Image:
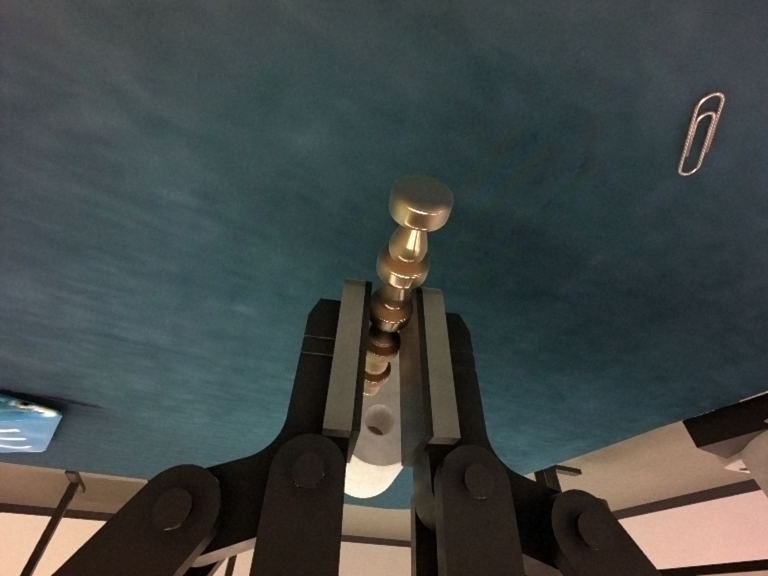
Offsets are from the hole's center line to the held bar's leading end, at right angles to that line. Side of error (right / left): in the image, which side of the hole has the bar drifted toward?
Left

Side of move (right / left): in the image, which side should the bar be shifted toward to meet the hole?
Right

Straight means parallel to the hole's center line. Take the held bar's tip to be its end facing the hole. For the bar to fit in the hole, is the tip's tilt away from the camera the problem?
Yes

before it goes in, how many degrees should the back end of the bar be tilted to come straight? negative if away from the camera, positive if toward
-3°
